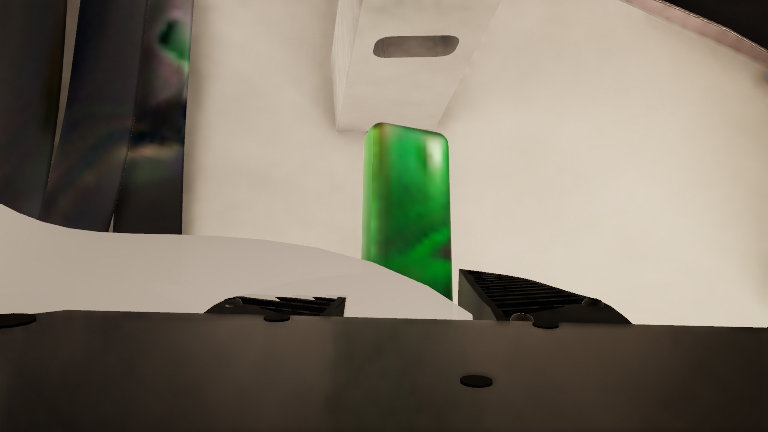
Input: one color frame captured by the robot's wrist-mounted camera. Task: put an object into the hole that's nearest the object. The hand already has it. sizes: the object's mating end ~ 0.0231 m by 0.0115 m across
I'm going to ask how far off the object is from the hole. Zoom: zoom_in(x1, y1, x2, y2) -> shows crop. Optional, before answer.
zoom_in(240, 0, 580, 340)
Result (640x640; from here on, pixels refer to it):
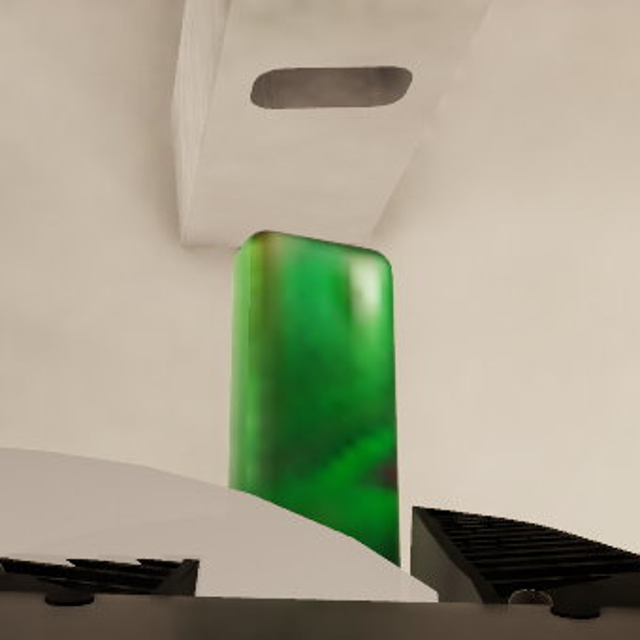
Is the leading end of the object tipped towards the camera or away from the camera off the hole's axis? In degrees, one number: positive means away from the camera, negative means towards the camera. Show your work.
If it were straight, the object would be seen about 69° from end-on
It's seen about 61° from end-on
Its rear end leans 69 - 61 = 8° towards the camera, so its leading end points away from the camera
=> 8
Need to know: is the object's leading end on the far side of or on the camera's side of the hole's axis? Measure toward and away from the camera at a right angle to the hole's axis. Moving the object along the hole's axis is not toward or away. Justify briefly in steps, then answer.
Leading end at (313, 248), hole at (331, 88)
Gap along the axis ≈ 23.6 mm
Pushed straight in, it lands at (297, 102)
Its miss has a component of 9.5 px away from the camera
Scale that way ≈ 3.17 px/mm
Offset = 9.5 / 3.17 = 3.0 mm
=> far side
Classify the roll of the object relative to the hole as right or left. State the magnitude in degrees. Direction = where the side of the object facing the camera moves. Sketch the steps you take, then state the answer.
Across its leading end, its midline runs from (244, 235) to (380, 260)
Matched to the hole, that would run from (241, 241) to (384, 254)
So it's rolled about 11° right
=> right, 11°
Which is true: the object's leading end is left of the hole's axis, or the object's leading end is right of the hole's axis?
left
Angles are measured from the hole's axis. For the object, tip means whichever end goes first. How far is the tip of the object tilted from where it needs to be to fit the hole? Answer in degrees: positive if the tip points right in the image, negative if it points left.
+6°
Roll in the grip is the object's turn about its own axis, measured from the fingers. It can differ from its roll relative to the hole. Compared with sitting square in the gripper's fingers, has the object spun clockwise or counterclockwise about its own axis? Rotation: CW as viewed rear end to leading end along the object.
clockwise
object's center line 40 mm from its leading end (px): (309, 508)
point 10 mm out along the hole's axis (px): (338, 149)
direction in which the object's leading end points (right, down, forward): [0.03, -0.92, 0.38]
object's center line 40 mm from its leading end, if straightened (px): (342, 516)
